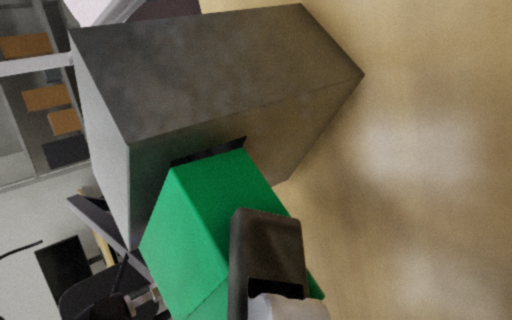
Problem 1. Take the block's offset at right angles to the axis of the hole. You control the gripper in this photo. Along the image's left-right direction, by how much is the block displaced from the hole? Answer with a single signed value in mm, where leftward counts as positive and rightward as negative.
+7.3 mm
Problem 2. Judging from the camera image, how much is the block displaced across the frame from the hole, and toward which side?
7.3 mm toward the left
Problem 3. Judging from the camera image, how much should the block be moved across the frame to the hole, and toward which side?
7.3 mm toward the right
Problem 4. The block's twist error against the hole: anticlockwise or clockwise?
The twist error is clockwise.
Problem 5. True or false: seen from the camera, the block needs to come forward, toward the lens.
False
